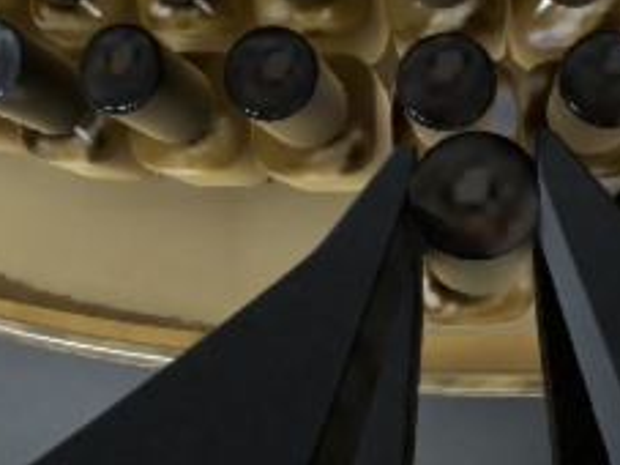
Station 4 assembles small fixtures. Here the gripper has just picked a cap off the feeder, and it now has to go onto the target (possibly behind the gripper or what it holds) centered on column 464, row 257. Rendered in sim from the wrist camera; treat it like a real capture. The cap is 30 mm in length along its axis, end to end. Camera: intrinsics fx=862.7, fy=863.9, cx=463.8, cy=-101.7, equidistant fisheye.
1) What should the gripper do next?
Tilt the cap's rear end 10 degrees toward the bottom of the picture, pivoting on its leading end. Shift the cap 2.1 mm to the left and 2.1 mm toward the bottom of the picture. Then guide it straight on.
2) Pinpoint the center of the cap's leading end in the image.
[478, 243]
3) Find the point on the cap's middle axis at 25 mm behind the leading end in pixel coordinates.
[476, 202]
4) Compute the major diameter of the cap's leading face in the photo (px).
109 px
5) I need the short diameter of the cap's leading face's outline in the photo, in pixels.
104 px
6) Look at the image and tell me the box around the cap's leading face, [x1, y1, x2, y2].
[423, 192, 532, 296]
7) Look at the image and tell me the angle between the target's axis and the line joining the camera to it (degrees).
2 degrees
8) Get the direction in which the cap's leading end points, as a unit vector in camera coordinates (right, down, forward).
[0.02, 0.56, 0.83]
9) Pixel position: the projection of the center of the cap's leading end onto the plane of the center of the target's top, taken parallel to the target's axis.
[478, 244]
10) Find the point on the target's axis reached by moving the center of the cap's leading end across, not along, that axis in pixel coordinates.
[463, 257]
